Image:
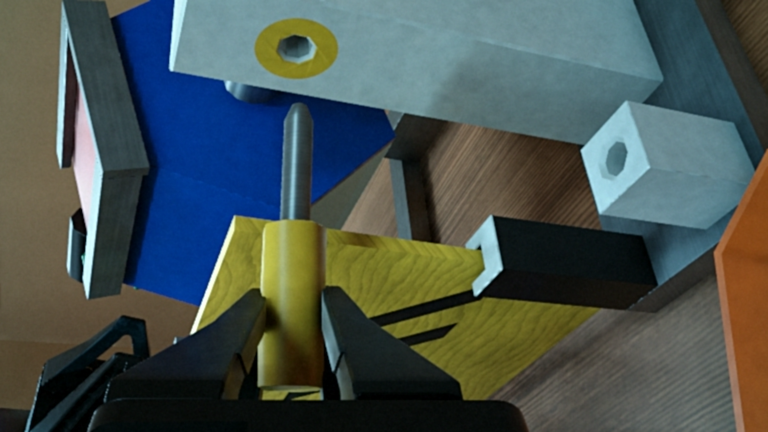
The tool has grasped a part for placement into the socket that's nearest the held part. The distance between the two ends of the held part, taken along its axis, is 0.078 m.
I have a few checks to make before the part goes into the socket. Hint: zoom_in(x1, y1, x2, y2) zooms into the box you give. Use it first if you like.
zoom_in(140, 0, 430, 290)
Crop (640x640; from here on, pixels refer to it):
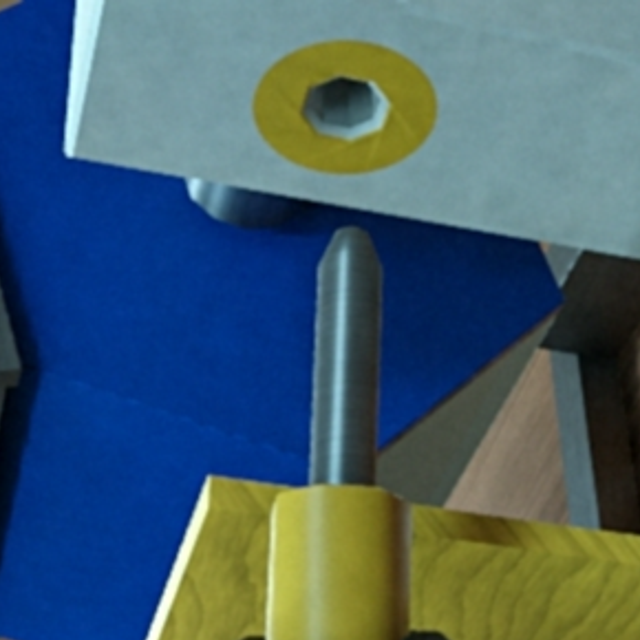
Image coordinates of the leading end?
(352, 232)
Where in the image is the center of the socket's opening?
(345, 110)
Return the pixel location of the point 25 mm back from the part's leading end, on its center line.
(345, 417)
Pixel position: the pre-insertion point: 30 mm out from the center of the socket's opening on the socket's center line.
(352, 273)
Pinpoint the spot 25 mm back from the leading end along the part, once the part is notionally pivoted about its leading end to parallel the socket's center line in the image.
(359, 390)
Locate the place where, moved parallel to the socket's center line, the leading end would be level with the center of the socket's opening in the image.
(344, 68)
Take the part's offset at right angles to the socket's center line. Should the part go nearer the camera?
No
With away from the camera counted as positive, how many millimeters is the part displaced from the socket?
-7.9 mm
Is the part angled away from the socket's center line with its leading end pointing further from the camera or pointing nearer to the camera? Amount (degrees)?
15° nearer
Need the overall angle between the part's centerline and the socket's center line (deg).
16
